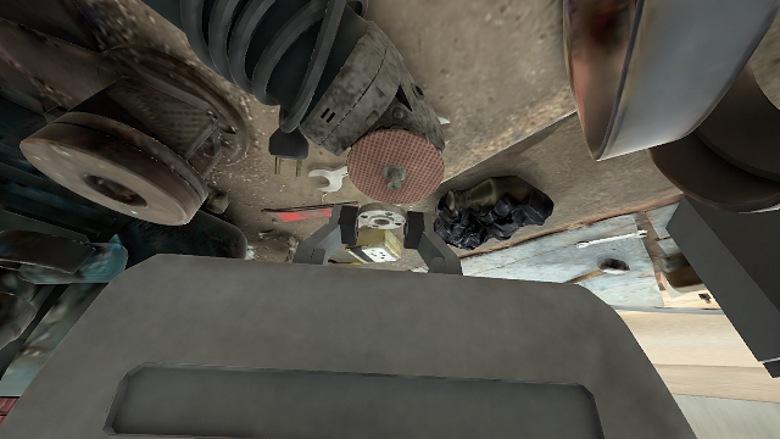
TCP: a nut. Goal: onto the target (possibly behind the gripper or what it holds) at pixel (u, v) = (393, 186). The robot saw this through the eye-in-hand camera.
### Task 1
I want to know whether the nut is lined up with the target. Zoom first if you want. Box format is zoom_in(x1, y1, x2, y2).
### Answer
zoom_in(330, 120, 460, 250)
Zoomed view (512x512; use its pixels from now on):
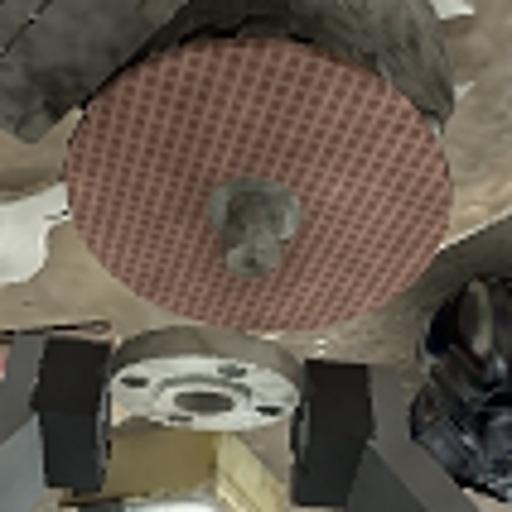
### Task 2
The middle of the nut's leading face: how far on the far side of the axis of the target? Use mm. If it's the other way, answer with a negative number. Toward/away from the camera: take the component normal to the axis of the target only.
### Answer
9.9
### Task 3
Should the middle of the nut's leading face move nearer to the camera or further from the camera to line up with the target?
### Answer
nearer
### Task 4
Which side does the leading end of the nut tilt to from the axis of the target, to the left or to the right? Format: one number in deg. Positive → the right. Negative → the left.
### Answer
-3.1
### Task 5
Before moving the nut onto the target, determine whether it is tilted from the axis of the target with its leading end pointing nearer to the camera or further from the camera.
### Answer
nearer
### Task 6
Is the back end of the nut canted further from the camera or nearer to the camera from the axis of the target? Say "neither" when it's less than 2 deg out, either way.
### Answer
further
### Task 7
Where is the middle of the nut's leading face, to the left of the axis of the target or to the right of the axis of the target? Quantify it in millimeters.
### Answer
4.4 mm left
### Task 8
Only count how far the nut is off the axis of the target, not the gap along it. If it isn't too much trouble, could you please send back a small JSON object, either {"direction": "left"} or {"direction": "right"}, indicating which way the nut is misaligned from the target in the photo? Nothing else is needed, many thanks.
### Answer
{"direction": "left"}
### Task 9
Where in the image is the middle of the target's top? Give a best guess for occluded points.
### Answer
(248,261)
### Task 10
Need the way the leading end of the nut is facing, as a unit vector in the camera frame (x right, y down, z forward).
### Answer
[0.06, -0.92, 0.39]
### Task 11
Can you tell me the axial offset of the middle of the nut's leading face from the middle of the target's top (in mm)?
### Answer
14.8
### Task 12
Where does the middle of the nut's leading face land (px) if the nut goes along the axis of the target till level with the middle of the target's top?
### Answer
(216,298)
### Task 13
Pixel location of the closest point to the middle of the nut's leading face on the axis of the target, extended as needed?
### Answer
(240,333)
